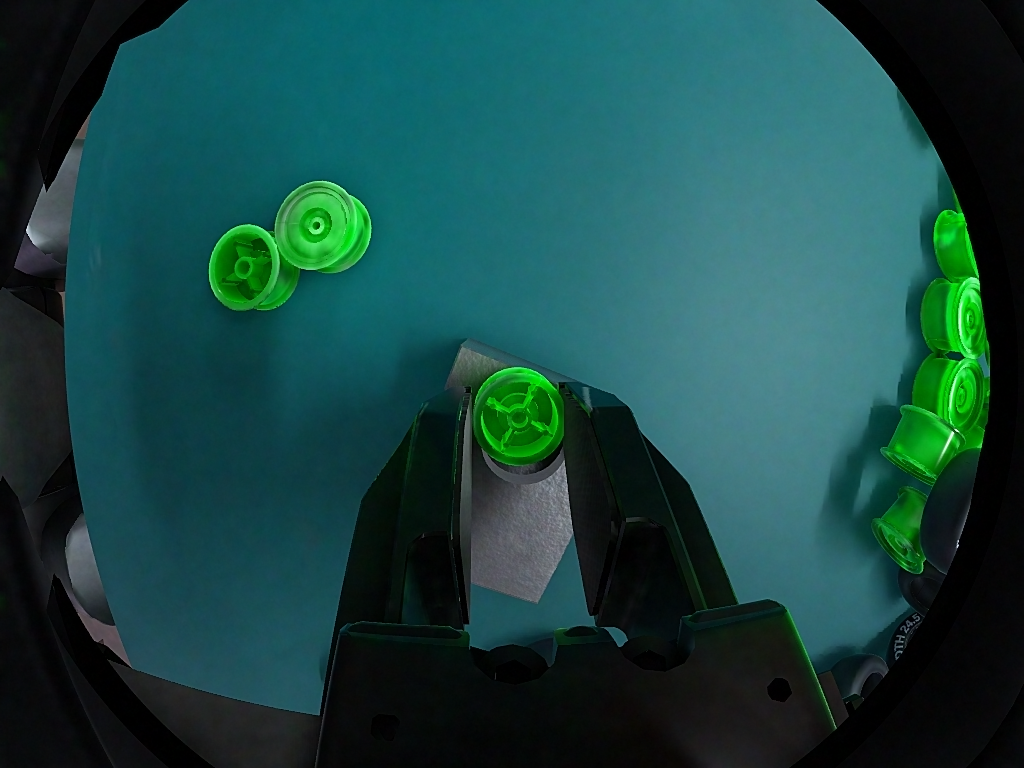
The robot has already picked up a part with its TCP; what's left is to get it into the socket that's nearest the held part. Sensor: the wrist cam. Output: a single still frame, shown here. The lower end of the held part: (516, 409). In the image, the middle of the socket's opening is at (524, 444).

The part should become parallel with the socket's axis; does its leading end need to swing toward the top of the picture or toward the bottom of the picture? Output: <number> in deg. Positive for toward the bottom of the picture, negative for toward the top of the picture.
-1.0
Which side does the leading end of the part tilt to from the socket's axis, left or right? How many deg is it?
Left, 1.3°
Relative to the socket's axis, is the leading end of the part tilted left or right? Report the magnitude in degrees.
Left, 1.3°
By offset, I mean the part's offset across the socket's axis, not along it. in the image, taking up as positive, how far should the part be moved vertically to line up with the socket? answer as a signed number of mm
-9.5 mm
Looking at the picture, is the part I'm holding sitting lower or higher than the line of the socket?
higher
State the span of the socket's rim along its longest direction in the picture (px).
87 px
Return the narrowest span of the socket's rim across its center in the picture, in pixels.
82 px
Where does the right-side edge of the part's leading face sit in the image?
(559, 409)
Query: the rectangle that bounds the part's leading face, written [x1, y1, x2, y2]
[474, 367, 559, 450]
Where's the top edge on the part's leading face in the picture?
(516, 367)
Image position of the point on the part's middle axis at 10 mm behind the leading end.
(519, 418)
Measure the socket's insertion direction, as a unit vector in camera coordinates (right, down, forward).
[-0.02, -0.15, 0.99]
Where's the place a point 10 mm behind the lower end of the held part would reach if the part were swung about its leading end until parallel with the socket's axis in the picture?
(518, 419)
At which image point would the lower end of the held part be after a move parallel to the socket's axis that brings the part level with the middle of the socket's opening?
(516, 406)
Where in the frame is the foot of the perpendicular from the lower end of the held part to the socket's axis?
(525, 447)
